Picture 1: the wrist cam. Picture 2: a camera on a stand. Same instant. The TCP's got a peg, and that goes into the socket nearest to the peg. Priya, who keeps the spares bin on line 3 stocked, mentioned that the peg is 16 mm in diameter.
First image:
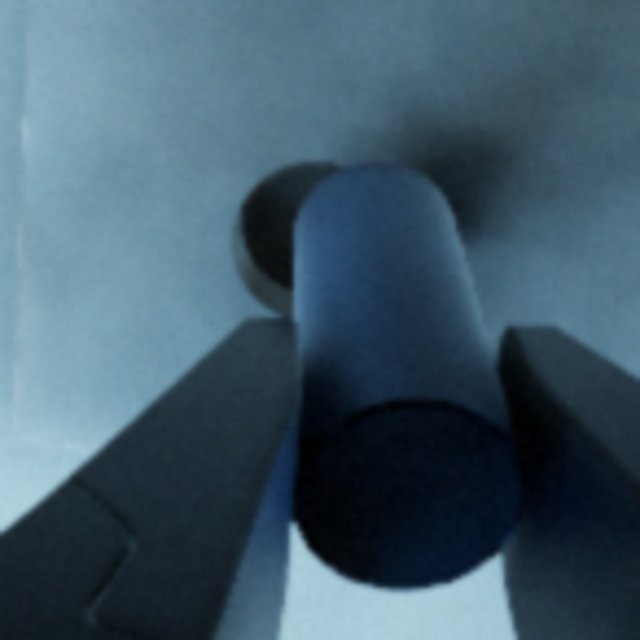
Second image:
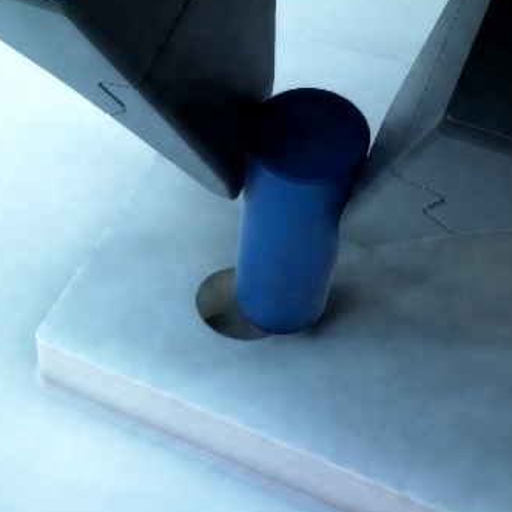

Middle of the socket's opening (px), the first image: (315, 243)
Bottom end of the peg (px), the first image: (374, 235)
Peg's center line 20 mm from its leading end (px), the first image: (386, 321)
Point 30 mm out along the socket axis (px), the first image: (313, 304)
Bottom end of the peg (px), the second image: (279, 294)
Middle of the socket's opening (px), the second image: (243, 302)
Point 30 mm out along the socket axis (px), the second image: (262, 185)
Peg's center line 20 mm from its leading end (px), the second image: (289, 239)
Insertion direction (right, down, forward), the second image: [0.05, 0.66, 0.75]
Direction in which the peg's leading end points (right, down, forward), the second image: [0.13, 0.48, 0.87]
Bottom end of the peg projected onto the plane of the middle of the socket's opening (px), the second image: (277, 306)
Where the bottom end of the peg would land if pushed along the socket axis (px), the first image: (373, 229)
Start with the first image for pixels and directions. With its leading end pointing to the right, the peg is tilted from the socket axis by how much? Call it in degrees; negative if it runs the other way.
-1
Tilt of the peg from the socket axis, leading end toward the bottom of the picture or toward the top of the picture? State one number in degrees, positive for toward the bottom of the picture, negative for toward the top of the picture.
-13
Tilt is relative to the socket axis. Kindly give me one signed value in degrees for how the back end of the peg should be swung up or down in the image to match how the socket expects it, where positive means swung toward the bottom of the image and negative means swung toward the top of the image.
-13°
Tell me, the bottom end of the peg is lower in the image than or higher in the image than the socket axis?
Higher
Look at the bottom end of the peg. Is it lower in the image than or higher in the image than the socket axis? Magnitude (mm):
1 mm higher
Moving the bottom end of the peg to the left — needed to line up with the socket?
Yes
